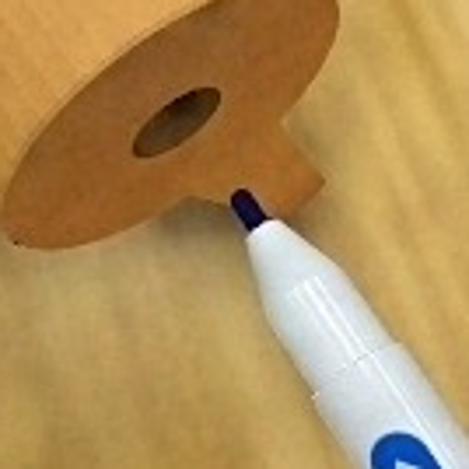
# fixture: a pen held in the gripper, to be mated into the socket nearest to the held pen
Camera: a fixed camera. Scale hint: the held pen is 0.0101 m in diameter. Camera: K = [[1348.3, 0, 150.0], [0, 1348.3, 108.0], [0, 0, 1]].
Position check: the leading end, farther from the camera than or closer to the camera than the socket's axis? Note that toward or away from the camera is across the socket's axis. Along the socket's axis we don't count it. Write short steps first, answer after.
Leading end at [236, 192], socket at [176, 123]
Gap along the axis ≈ 11.7 mm
Pushed straight in, it lands at [173, 107]
Its miss has a component of 14.7 px closer to the camera
Scale that way ≈ 3.56 px/mm
Offset = 14.7 / 3.56 = 4.1 mm
Answer: closer

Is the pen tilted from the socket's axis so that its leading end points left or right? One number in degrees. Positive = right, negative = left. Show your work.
Leading end at [236, 192]
30 mm back along its center line: [406, 445]
If it were straight, that would be at [420, 438]
The difference has a component of 15.2 px left
At about 10.8 px/mm, that's 15.2 / 10.8 = 1.4 mm
Its rear end leans asin(1.4 / 30) = 3° that way, so its leading end points right
Answer: 3

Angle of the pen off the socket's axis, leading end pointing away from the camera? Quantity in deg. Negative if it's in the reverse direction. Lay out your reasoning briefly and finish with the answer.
If it were straight, the pen would be seen about 72° from end-on
It's seen about 69° from end-on
Its rear end leans 72 - 69 = 3° closer to the camera, so its leading end points farther from the camera
Answer: 3

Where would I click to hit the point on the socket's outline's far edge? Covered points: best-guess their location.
[188, 138]

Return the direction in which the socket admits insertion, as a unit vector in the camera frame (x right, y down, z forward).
[-0.55, -0.74, 0.39]

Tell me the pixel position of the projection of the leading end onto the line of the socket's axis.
[238, 206]
